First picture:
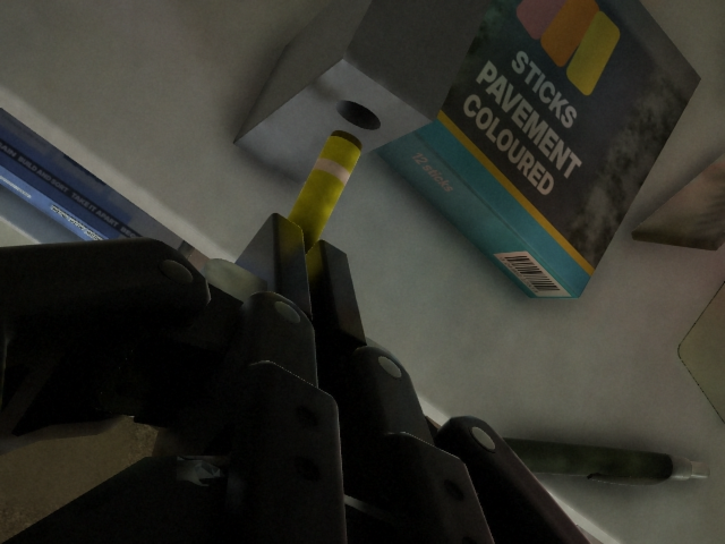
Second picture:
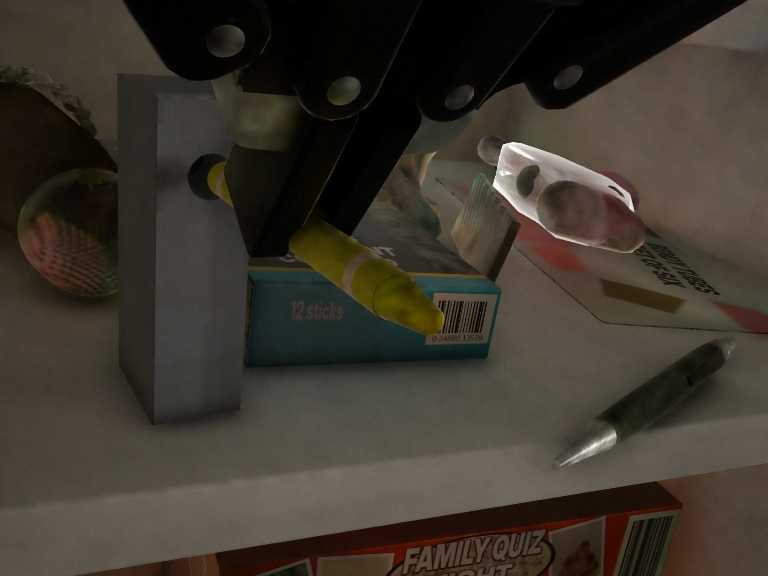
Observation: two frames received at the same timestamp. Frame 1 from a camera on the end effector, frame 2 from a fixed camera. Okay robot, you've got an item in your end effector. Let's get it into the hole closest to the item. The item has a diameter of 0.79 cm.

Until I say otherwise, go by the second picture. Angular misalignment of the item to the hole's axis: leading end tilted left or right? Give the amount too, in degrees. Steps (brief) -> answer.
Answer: Leading end at [221, 176]
50 mm back along its center line: [320, 244]
If it were straight, that would be at [320, 246]
The difference has a component of 0.2 px left
At about 5.27 px/mm, that's 0.2 / 5.27 = 0.0 mm
Its back end leans asin(0.0 / 50) = 0° that way
So: 0°

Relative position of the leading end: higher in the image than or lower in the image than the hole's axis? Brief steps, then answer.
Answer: Leading end at [221, 176], hole at [211, 177]
Gap along the axis ≈ 6.8 mm
Pushed straight in, it lands at [211, 169]
Its miss has a component of 7.6 px toward the top of the picture
Scale that way ≈ 4.21 px/mm
Offset = 7.6 / 4.21 = 1.8 mm
So: Higher
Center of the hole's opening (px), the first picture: [357, 115]
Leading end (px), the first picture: [347, 138]
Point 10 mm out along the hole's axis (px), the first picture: [339, 152]
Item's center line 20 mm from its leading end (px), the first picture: [308, 216]
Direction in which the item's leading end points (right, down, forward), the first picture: [0.41, -0.88, 0.25]
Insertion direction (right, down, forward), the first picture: [0.41, -0.88, 0.25]
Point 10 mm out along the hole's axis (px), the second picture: [226, 188]
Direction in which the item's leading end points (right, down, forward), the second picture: [-0.51, -0.35, 0.79]
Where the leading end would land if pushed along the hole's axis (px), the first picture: [360, 113]
